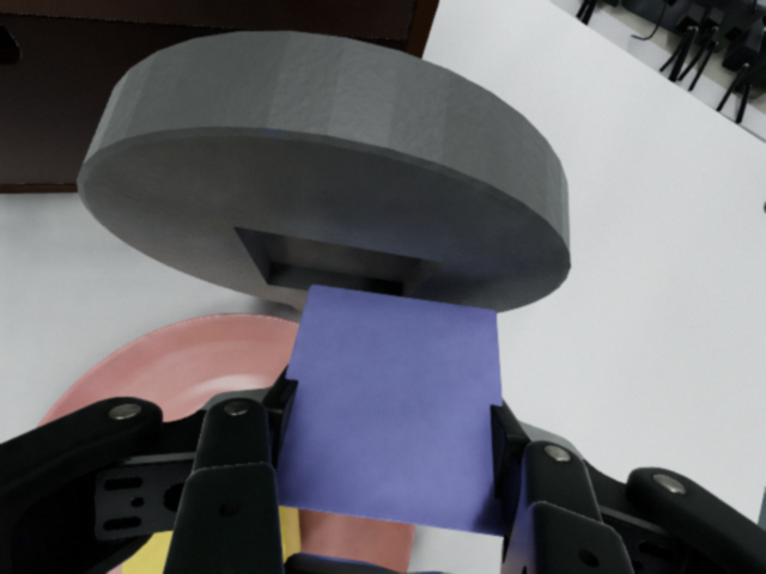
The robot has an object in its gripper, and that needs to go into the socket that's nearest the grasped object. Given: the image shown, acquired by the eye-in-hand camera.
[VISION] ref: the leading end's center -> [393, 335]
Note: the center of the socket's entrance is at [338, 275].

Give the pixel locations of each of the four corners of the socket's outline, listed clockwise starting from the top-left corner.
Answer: [232, 226], [444, 262], [400, 305], [267, 284]

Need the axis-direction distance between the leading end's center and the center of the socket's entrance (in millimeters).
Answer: 17.8 mm

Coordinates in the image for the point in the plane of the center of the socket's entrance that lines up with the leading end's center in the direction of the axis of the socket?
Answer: [398, 291]

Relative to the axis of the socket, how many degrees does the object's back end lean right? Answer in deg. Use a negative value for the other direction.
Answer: -1

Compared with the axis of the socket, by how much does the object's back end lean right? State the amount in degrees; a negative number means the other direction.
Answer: -1

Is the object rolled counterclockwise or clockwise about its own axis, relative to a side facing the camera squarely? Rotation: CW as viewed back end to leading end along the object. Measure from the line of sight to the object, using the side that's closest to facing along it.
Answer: clockwise

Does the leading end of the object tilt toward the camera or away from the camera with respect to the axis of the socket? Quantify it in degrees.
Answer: away, 17°

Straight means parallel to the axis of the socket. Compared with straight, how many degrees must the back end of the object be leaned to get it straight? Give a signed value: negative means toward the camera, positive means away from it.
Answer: +17°

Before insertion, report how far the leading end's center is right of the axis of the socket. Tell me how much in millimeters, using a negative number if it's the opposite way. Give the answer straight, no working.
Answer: 23.5

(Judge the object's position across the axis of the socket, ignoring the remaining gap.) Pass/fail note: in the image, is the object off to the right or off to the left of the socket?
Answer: Off to the right

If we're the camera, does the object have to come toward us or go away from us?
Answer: toward us

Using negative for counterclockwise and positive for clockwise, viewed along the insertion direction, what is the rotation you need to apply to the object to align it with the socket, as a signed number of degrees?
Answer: +7°

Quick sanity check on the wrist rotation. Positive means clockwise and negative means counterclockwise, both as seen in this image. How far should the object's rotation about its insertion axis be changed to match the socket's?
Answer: 7°
